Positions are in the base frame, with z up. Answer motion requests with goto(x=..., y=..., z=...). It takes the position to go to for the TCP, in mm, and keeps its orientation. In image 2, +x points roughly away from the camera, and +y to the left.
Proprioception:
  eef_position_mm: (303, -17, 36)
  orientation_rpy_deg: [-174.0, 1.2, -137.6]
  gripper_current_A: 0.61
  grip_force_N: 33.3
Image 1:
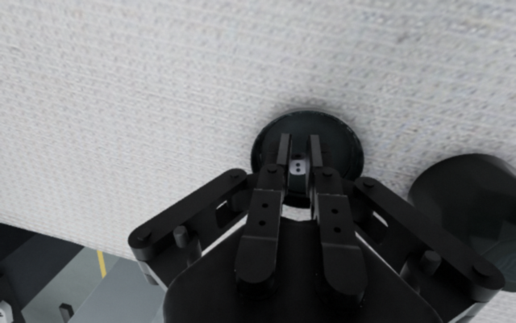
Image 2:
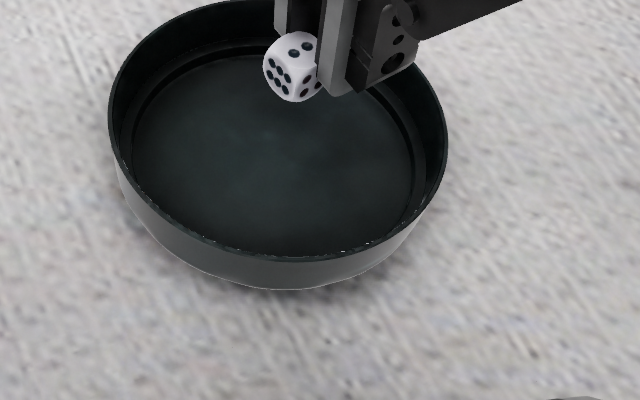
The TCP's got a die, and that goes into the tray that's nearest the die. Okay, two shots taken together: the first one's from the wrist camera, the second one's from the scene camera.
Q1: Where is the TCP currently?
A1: (303, -17, 36)
